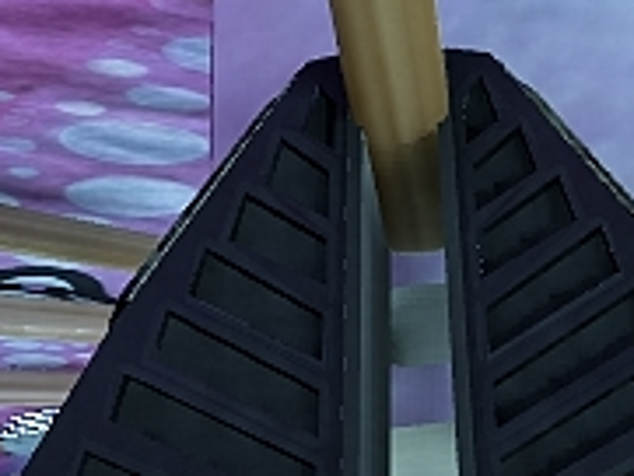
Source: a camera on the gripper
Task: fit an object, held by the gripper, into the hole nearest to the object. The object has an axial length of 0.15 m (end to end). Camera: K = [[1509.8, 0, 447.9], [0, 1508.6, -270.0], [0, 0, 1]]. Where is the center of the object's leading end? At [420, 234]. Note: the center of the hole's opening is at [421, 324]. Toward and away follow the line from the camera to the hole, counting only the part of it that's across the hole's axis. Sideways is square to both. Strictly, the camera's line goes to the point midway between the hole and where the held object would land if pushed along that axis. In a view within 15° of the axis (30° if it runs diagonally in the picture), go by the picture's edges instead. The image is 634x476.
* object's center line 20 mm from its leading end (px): [404, 132]
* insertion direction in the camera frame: [0.13, 0.59, 0.79]
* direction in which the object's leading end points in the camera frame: [0.05, 0.65, 0.76]
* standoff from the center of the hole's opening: 26 mm
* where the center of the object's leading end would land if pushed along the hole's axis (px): [458, 317]
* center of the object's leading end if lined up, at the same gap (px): [378, 242]
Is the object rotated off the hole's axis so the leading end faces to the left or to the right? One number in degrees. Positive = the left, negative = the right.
6
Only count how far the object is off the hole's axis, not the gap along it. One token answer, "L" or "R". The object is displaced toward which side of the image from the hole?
R
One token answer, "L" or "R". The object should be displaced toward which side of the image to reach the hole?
L
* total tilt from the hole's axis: 6°
